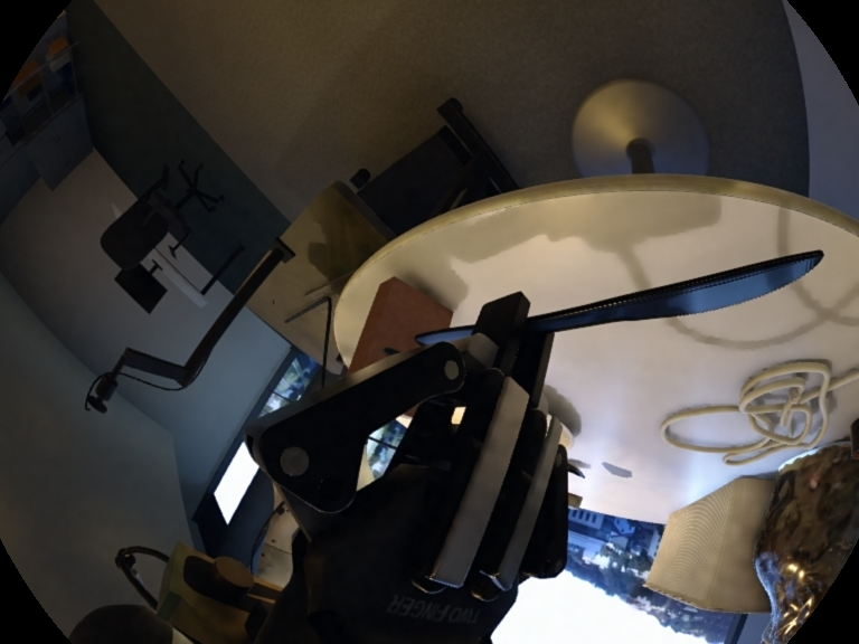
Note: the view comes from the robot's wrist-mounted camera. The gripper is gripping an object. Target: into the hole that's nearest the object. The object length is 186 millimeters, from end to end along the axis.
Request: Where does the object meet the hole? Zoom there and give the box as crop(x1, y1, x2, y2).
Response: crop(350, 300, 470, 420)
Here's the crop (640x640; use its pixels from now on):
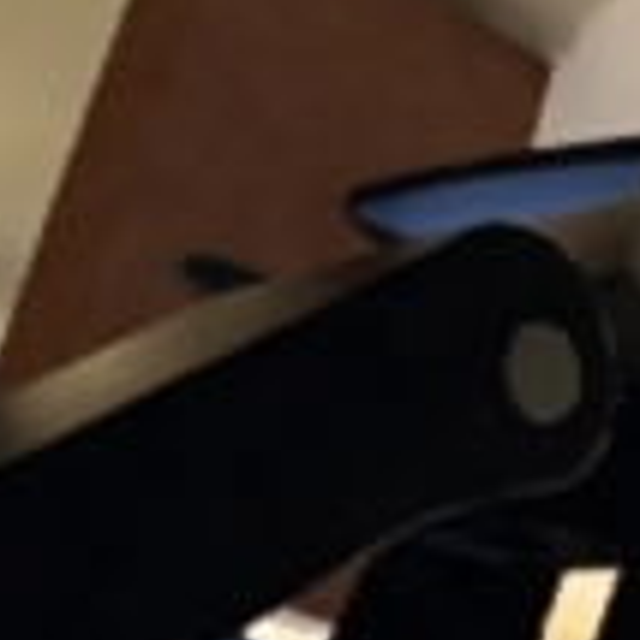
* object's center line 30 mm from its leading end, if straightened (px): (562, 206)
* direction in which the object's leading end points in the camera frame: [-0.59, 0.15, 0.79]
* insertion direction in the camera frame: [-0.58, 0.15, 0.80]

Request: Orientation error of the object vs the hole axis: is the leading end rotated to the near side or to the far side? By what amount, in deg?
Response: 0°
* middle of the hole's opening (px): (263, 304)

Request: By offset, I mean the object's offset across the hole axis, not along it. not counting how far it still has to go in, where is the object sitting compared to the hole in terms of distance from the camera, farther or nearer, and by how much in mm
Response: farther, 2.5 mm

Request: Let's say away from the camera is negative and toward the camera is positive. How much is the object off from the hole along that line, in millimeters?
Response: -2.5 mm
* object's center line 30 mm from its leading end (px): (564, 208)
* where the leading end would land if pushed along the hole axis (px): (274, 255)
